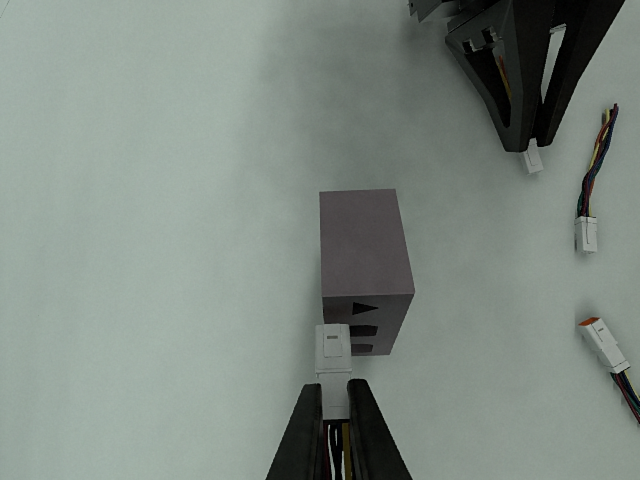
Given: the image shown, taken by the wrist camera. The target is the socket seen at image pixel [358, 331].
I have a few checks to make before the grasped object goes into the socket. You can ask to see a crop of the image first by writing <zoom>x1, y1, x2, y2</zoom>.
<zoom>210, 240, 450, 480</zoom>
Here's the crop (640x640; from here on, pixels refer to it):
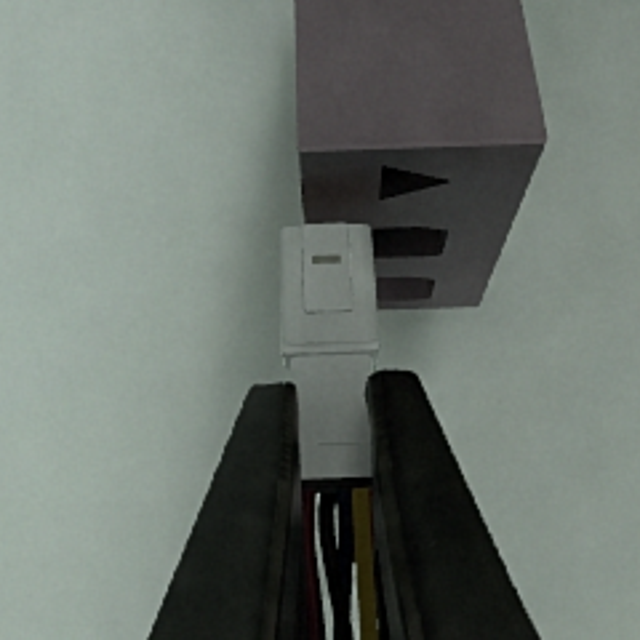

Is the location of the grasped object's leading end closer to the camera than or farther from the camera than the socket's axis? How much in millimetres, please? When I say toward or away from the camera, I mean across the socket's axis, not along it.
closer, 17.2 mm

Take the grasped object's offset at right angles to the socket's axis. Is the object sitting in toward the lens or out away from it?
in

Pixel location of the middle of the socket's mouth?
[396, 243]

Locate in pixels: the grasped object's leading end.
[324, 235]

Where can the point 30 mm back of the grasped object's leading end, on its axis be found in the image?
[338, 525]

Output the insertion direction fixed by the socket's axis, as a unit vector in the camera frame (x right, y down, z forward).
[-0.02, -0.82, 0.57]

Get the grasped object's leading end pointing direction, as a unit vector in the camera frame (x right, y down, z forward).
[-0.03, -0.83, 0.56]

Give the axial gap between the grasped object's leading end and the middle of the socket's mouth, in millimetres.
4.9 mm

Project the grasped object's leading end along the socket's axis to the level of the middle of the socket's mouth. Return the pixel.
[323, 196]

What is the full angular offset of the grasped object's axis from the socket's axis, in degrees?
1°
